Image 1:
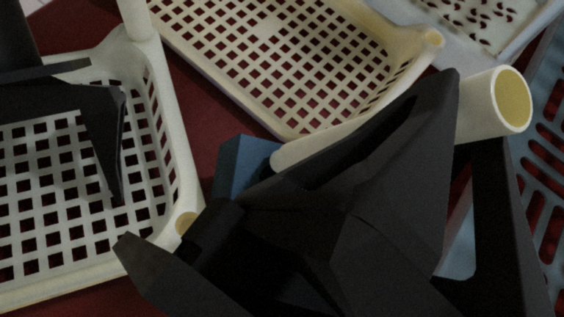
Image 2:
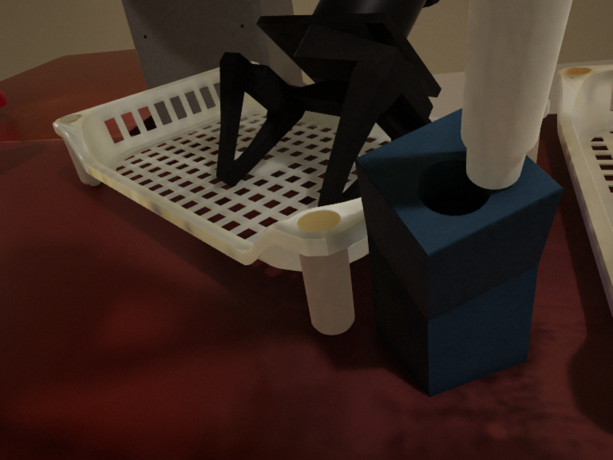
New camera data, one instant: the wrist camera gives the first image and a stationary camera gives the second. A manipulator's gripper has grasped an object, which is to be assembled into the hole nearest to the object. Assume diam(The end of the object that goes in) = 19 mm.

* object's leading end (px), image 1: (280, 161)
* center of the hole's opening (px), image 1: (274, 180)
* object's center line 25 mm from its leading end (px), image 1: (300, 156)
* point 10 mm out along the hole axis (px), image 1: (282, 178)
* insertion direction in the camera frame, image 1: [-0.46, 0.14, 0.88]
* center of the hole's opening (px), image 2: (453, 186)
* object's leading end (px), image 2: (493, 169)
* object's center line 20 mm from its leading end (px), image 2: (501, 117)
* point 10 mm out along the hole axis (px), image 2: (454, 163)
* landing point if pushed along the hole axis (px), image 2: (492, 172)
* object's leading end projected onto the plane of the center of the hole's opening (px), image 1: (279, 162)

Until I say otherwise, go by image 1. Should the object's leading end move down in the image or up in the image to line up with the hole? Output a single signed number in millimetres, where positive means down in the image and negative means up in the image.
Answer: 10

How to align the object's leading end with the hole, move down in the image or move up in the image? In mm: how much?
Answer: 10 mm down

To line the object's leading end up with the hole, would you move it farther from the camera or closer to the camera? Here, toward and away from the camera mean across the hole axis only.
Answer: closer

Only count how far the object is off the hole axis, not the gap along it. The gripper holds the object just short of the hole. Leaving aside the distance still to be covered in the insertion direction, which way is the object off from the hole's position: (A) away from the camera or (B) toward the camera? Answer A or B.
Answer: A

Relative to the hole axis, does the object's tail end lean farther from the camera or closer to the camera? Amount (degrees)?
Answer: 1° farther

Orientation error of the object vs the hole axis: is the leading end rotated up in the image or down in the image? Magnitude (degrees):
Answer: 0°

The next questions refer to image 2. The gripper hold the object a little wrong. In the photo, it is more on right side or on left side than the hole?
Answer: Right side

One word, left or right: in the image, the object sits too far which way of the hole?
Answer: right

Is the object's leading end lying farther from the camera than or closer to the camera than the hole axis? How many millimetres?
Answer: 6 mm farther

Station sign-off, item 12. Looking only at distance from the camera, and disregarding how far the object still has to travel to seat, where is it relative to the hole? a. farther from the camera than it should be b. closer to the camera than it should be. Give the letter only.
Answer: a
